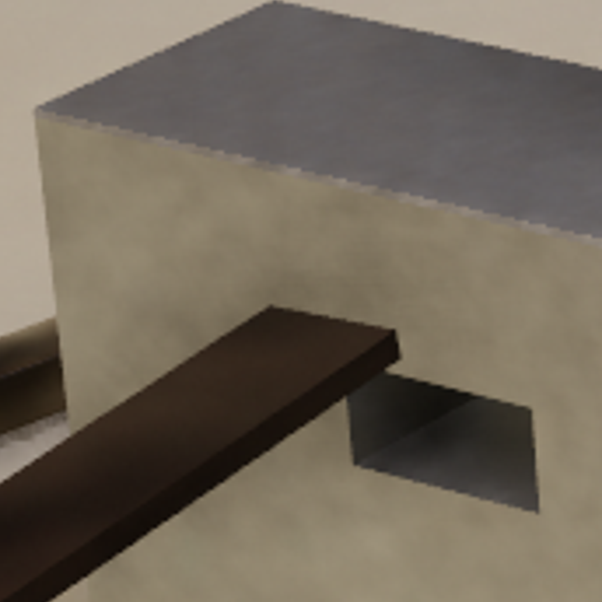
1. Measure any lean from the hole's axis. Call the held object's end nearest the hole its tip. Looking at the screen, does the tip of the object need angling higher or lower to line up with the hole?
Lower
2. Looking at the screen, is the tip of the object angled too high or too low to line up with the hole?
Too high
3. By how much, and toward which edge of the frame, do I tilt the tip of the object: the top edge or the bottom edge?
5° toward the bottom edge
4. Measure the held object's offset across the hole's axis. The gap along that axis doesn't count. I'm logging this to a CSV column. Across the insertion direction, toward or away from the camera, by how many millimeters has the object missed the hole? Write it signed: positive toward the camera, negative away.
3
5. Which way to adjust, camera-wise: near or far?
Far.
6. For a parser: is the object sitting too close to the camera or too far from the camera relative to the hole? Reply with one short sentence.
It is too close to the camera.
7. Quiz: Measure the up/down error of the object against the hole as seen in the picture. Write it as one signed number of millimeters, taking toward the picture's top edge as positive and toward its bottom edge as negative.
+9 mm
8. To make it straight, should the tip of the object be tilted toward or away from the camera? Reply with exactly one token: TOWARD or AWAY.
AWAY
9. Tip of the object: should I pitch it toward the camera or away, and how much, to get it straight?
Away, 4°
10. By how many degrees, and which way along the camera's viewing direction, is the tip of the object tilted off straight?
4° toward the camera
